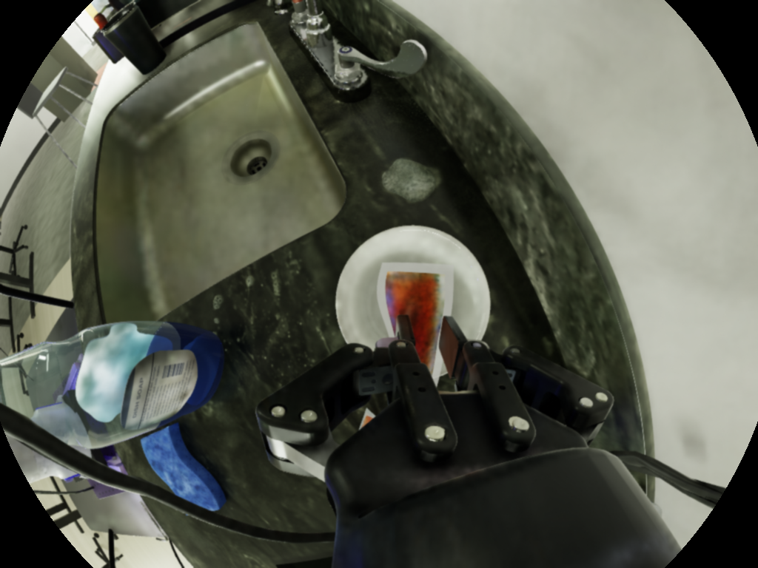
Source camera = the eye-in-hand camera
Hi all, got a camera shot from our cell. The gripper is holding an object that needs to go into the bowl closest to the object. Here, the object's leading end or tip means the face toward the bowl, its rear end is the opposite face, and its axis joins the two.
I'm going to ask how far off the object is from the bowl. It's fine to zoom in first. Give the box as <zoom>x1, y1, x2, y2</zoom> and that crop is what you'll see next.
<zoom>200, 148, 620, 568</zoom>
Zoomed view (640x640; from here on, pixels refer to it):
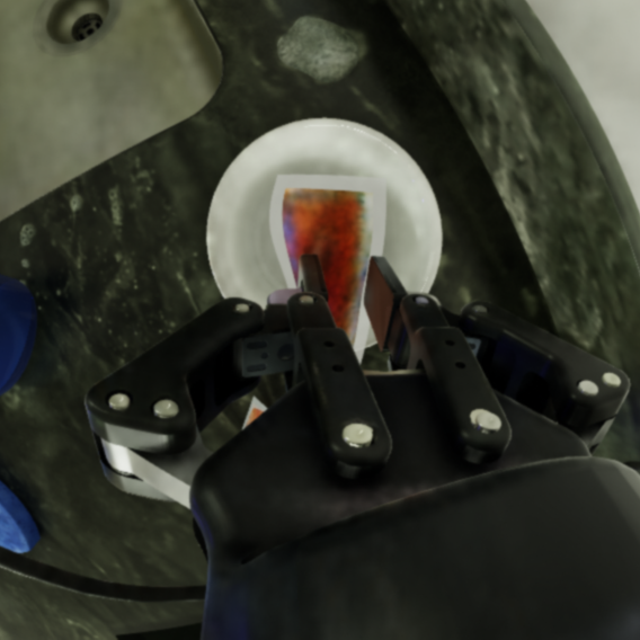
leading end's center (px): (317, 287)
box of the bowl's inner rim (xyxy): [211, 122, 438, 350]
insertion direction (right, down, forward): [0.00, 0.14, 0.99]
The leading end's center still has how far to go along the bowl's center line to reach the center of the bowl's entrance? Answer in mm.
Hard to tell from nearly end-on: probably 12 to 33 mm. A look from the side would settle it.
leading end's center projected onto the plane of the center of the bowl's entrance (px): (311, 284)
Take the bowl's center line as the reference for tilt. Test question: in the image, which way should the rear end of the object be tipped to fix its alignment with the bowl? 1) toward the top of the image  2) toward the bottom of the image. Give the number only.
1
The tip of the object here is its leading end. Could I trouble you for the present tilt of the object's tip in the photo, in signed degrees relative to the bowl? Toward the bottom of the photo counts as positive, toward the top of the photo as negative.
-17°
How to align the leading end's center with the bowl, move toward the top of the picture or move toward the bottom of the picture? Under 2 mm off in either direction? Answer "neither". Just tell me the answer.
up
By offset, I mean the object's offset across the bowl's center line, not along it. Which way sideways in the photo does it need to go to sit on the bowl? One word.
right
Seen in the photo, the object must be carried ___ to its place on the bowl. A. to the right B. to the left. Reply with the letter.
A
